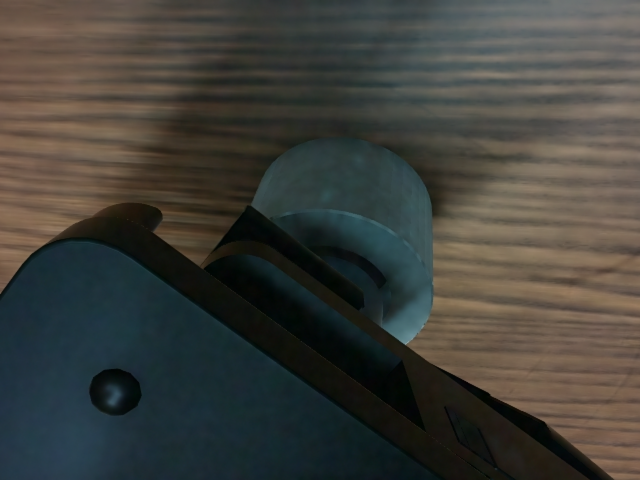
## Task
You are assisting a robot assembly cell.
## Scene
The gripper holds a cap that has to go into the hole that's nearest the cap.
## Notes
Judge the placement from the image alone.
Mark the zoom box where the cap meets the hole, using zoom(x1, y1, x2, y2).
zoom(190, 170, 440, 420)
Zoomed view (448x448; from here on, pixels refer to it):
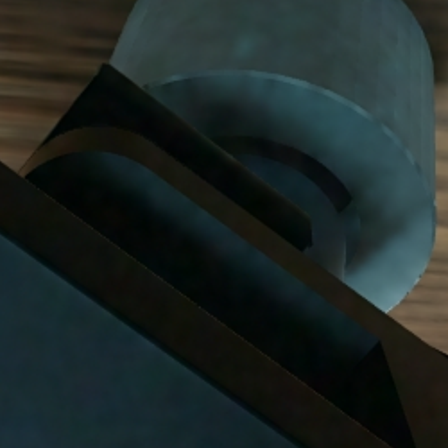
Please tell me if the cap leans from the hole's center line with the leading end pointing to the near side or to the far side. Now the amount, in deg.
11° to the far side
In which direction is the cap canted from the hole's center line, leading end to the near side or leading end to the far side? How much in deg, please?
11° to the far side
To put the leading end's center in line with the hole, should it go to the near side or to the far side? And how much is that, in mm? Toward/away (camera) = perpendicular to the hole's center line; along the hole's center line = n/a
1.8 mm to the far side
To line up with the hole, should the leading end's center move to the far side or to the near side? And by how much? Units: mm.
1.8 mm to the far side
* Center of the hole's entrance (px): x=245, y=224
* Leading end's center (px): x=241, y=244
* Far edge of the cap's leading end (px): x=226, y=324
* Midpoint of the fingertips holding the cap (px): x=220, y=279
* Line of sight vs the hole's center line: 45°
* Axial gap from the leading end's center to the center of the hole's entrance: 6.3 mm
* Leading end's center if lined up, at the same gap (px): x=240, y=252
